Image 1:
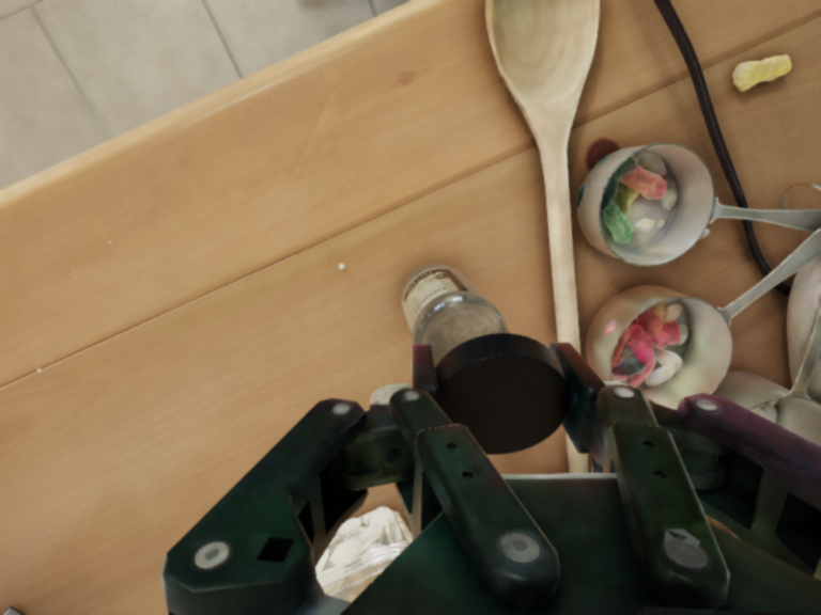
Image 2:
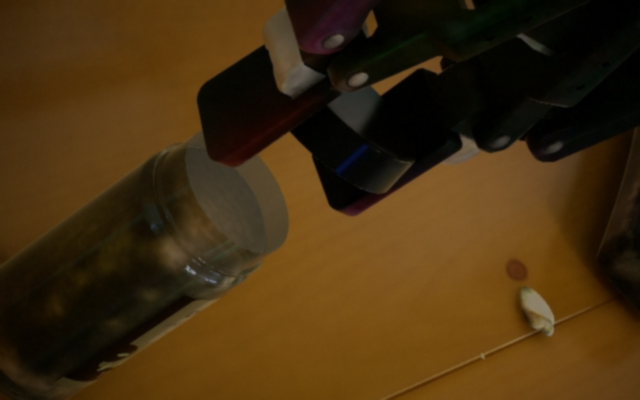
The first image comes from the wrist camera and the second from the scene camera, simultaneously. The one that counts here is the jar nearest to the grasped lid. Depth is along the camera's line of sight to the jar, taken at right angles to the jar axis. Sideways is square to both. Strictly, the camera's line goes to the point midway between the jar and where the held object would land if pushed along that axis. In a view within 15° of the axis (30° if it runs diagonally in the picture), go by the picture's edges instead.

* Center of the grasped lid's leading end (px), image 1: [495, 385]
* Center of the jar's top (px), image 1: [469, 353]
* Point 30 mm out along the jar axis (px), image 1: [489, 386]
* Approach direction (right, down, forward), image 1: [-0.10, -0.27, 0.96]
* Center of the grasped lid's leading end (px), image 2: [322, 129]
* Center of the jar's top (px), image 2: [237, 190]
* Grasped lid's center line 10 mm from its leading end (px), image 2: [349, 100]
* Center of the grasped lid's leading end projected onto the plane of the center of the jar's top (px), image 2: [233, 191]
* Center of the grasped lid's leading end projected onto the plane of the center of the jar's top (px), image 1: [473, 351]
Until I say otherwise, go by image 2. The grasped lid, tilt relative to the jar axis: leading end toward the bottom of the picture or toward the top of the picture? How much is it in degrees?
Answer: Down, 11 degrees
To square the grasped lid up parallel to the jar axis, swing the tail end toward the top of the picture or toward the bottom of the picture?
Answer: Down
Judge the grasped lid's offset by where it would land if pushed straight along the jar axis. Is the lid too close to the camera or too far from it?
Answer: Too close
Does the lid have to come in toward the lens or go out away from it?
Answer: out
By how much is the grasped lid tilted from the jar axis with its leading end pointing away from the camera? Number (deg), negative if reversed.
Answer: -15
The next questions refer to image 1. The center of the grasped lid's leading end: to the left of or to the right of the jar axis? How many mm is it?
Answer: Right, 2 mm
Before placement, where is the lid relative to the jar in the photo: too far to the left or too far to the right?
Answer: It's too far to the right.
